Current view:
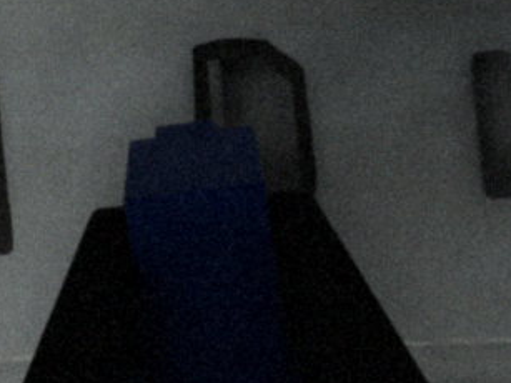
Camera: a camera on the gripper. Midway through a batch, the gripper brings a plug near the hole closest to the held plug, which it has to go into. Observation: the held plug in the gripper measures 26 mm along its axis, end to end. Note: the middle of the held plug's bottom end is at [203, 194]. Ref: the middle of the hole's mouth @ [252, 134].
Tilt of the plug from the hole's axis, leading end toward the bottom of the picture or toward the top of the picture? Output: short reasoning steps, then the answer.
Leading end at [203, 194]
20 mm back along its center line: [207, 272]
If it were straight, that would be at [168, 224]
The difference has a component of 48.6 px toward the bottom of the picture
At about 10.69 px/mm, that's 48.6 / 10.69 = 4.5 mm
Its rear end leans asin(4.5 / 20) = 13° that way, so its leading end points toward the top of the picture
So: Up
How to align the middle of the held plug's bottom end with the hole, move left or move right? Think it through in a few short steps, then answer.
Leading end at [203, 194], hole at [252, 134]
Gap along the axis ≈ 13.1 mm
Pushed straight in, it lands at [221, 178]
Its miss has a component of 30.9 px left
Scale that way ≈ 8.4 px/mm
Offset = 30.9 / 8.4 = 3.7 mm
So: Right
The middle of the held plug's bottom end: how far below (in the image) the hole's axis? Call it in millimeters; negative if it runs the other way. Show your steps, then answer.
Leading end at [203, 194], hole at [252, 134]
Gap along the axis ≈ 13.1 mm
Pushed straight in, it lands at [221, 178]
Its miss has a component of 45.3 px toward the bottom of the picture
Scale that way ≈ 8.44 px/mm
Offset = 45.3 / 8.44 = 5.4 mm
So: +5.4
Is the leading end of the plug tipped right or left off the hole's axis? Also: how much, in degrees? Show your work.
Leading end at [203, 194]
20 mm back along its center line: [207, 272]
If it were straight, that would be at [168, 224]
The difference has a component of 38.0 px right
At about 10.55 px/mm, that's 38.0 / 10.55 = 3.6 mm
Its rear end leans asin(3.6 / 20) = 10° that way, so its leading end points left
So: 10° left
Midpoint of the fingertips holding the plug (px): [191, 227]
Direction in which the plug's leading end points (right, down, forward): [0.04, -0.23, 0.97]
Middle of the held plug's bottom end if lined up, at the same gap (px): [236, 145]
